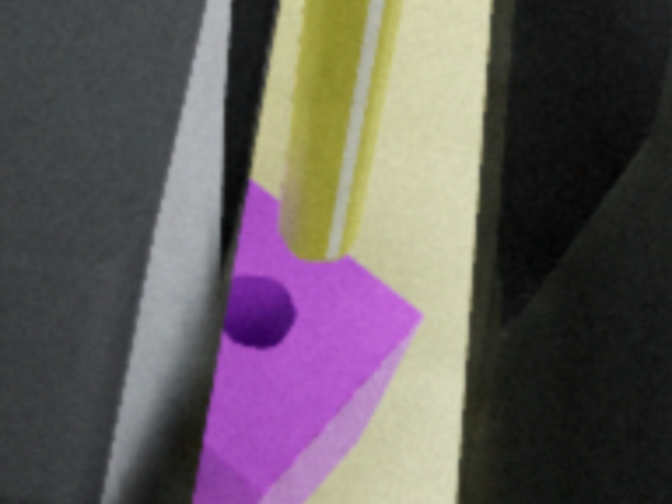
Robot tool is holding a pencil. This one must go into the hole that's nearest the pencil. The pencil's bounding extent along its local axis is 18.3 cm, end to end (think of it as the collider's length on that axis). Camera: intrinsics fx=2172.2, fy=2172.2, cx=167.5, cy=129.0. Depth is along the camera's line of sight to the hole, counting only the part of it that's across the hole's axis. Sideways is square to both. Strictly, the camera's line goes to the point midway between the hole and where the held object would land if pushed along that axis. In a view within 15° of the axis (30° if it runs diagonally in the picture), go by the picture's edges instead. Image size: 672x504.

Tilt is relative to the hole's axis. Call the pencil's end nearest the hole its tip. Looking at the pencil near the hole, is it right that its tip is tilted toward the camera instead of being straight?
No

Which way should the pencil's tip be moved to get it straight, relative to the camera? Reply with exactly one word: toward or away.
toward

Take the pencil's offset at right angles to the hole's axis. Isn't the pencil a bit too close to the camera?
Yes

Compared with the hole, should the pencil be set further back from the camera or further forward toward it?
Further back

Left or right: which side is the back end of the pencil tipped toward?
Left

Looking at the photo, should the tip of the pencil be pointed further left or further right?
It should be pointed further left.

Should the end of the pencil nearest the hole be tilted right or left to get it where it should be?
left

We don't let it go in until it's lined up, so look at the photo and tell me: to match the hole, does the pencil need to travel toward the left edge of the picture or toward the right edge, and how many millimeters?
Toward the left edge, 2.9 mm
